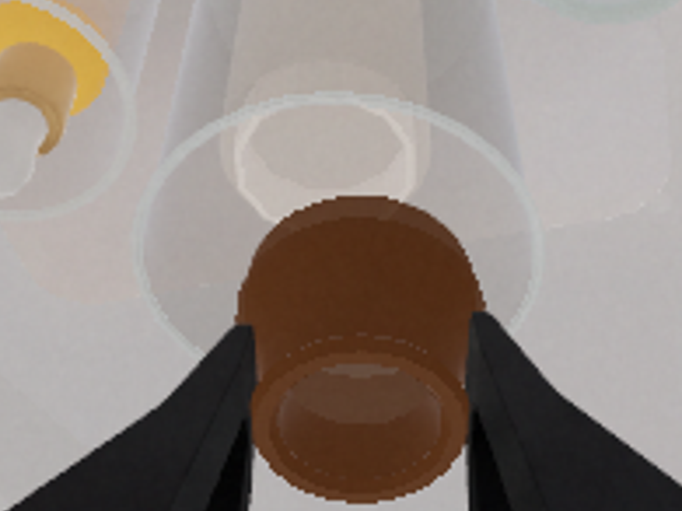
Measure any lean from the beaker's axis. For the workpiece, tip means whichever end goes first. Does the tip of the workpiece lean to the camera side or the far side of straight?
It leans to the far side, by 6°.
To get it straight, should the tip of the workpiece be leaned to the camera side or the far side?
Lean it 6° to the camera side.
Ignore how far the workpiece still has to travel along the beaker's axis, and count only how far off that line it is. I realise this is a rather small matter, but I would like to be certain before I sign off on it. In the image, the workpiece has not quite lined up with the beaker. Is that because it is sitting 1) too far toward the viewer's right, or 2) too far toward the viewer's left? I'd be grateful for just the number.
1
